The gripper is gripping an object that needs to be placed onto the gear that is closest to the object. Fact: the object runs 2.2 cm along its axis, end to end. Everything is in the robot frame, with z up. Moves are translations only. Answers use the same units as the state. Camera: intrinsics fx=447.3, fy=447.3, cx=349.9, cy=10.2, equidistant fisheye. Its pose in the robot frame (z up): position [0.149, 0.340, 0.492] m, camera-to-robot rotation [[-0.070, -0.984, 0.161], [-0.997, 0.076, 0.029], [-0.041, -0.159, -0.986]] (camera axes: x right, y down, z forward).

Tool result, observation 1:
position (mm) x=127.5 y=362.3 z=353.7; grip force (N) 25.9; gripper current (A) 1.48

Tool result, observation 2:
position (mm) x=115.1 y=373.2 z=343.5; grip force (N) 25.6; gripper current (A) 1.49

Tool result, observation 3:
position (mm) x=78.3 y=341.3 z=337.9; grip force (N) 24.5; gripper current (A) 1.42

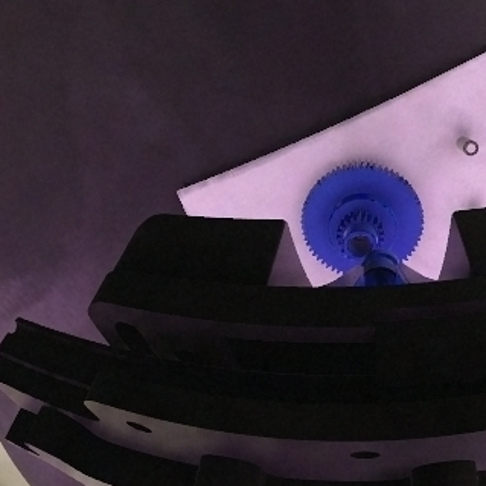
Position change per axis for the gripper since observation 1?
x=-49.2 y=-21.0 z=-15.8

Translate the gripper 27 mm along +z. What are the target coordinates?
x=78.3 y=341.3 z=364.9

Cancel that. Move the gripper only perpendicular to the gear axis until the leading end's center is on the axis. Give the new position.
x=77.1 y=349.5 z=337.9
